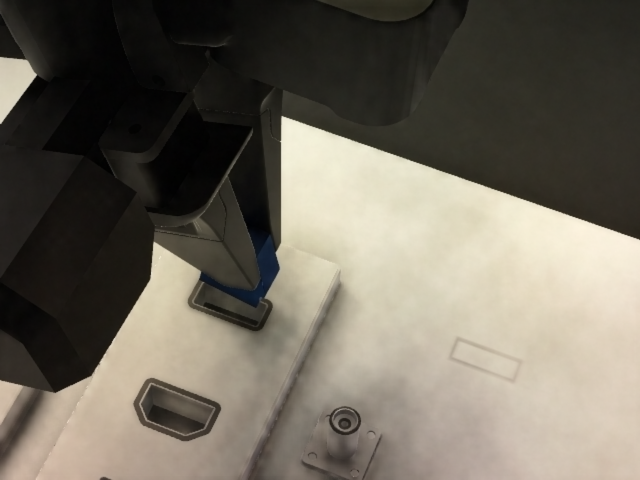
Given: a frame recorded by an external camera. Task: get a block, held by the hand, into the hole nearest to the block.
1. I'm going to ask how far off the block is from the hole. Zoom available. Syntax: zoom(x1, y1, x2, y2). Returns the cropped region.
zoom(150, 230, 290, 370)
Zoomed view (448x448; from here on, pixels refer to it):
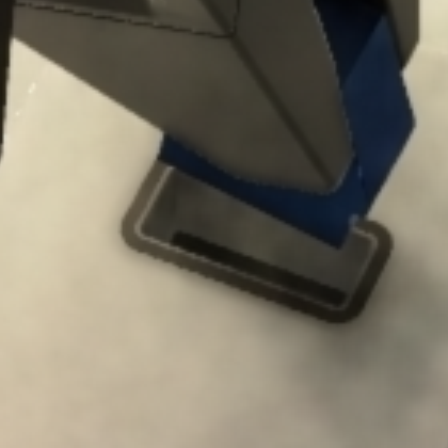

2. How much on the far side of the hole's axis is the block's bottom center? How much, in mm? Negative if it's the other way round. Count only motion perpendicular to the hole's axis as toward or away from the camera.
3

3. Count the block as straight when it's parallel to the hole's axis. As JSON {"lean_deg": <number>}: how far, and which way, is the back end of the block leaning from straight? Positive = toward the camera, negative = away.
{"lean_deg": 2.8}

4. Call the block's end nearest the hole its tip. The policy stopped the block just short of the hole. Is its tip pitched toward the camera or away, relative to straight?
Its tip is pitched away from the camera.

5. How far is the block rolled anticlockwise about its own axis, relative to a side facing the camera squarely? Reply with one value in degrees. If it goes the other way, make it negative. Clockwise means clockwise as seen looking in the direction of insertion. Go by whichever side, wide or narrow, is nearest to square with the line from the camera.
-10.8

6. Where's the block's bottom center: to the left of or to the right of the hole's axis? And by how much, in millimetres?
Right, 1 mm

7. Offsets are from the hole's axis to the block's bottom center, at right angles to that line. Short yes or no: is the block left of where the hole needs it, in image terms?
No
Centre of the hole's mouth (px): x=256, y=236
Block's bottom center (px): x=264, y=176
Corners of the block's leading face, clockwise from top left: x=190, y=102, x=372, y=193, x=340, y=250, x=156, y=159
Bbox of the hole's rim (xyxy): [138, 165, 375, 307]
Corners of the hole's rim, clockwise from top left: x=174, y=165, x=375, y=240, x=341, y=307, x=138, y=232
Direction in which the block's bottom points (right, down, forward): [-0.20, 0.51, 0.84]
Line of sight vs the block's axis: 30.6°
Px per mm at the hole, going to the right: 11.3

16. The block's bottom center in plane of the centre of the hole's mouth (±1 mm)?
No
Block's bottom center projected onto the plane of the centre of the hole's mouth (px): x=264, y=207
